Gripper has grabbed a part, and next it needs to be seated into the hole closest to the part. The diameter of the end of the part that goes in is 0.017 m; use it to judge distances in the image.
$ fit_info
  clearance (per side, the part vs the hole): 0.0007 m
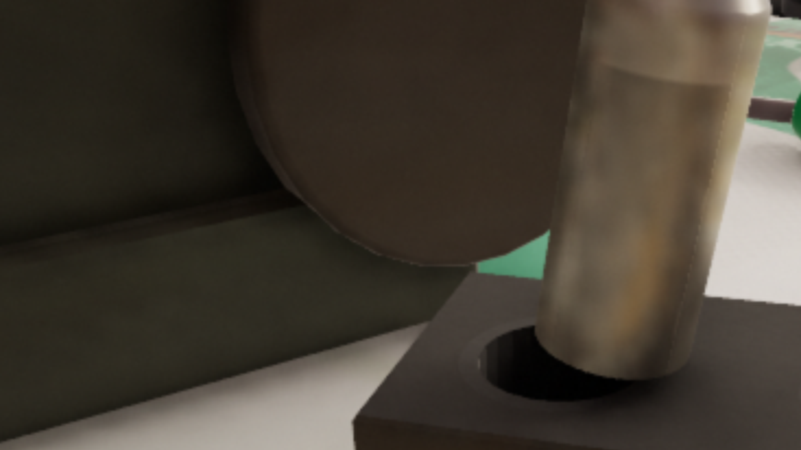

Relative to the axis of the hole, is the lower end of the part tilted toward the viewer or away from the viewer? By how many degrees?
1° away
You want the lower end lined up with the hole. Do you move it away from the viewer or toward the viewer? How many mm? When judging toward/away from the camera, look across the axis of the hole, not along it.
1.2 mm away
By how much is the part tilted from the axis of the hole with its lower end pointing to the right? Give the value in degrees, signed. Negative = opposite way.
-8
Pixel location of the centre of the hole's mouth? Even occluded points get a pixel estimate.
(560, 360)
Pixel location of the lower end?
(611, 342)
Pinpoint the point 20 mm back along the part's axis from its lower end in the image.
(646, 163)
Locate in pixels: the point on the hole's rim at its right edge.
(645, 361)
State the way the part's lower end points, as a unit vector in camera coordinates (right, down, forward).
[-0.13, 0.85, 0.51]
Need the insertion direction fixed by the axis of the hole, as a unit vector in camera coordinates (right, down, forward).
[0.02, 0.87, 0.49]
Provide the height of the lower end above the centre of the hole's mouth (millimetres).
2.9
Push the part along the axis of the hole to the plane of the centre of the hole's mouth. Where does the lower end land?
(610, 366)
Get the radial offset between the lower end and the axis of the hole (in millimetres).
5.6
